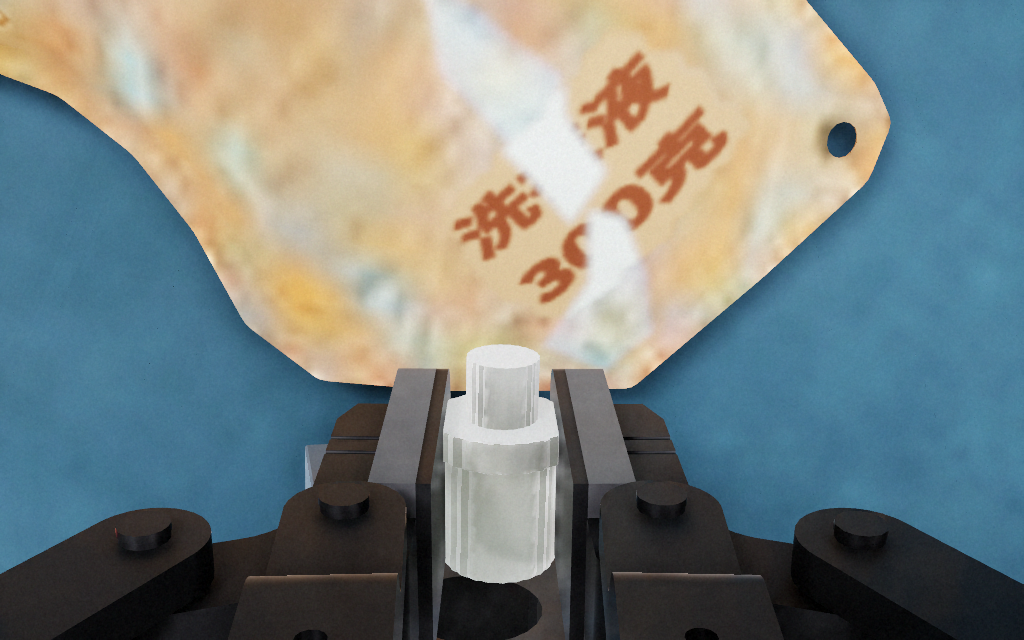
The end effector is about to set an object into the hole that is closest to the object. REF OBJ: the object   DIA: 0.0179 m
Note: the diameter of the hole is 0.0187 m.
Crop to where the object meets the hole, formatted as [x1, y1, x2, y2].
[210, 170, 680, 640]
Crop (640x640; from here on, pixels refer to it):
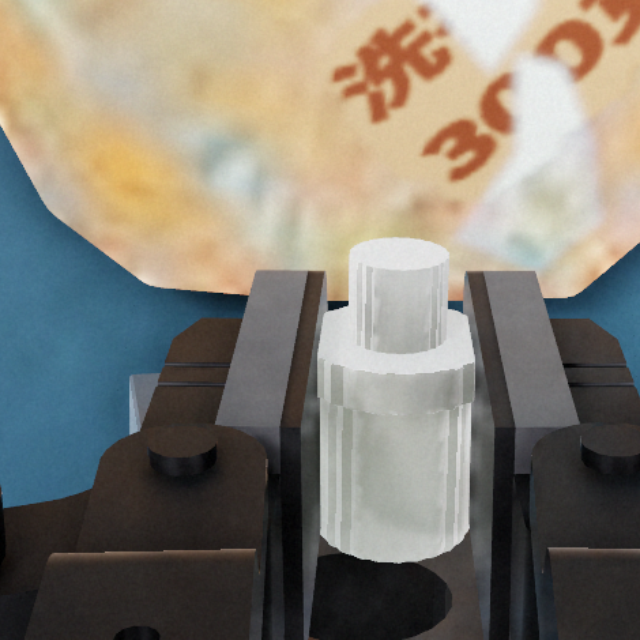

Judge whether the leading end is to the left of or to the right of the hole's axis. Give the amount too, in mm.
3.1 mm right

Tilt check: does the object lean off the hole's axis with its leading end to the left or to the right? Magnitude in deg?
0°

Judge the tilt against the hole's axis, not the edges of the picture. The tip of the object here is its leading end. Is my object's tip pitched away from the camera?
Yes.

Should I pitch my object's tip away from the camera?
No.

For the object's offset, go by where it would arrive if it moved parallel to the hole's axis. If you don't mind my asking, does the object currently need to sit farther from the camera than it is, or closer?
farther

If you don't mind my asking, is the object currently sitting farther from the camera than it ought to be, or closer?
closer

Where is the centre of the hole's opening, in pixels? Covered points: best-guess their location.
(359, 595)

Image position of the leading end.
(392, 527)

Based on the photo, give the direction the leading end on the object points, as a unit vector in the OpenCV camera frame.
[-0.03, 0.95, 0.30]

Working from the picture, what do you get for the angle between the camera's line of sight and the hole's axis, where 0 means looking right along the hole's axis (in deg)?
62

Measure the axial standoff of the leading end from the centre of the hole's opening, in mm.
10.1

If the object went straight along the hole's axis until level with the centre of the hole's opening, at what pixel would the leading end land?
(389, 622)
